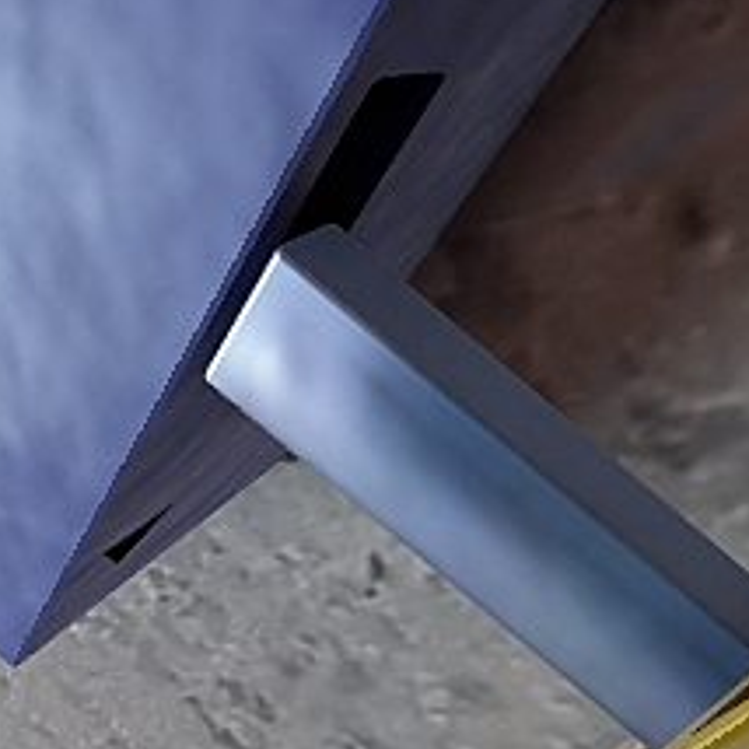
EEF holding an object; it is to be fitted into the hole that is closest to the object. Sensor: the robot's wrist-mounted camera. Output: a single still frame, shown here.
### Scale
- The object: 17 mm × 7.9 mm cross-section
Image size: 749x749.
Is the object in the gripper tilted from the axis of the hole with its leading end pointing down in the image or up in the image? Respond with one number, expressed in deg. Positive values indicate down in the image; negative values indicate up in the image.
1.2

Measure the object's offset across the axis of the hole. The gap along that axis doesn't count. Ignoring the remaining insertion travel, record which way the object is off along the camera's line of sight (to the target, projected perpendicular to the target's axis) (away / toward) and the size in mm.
Away, 3.2 mm

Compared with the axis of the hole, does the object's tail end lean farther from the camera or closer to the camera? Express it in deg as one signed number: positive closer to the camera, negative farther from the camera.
-2.0

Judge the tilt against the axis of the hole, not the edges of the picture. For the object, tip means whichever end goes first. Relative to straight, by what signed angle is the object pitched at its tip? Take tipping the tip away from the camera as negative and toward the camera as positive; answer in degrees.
+2.0°
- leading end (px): (265, 298)
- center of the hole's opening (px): (357, 170)
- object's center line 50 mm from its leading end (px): (698, 661)
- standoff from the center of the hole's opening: 1.2 mm
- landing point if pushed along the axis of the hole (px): (255, 289)
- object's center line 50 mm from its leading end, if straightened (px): (696, 678)
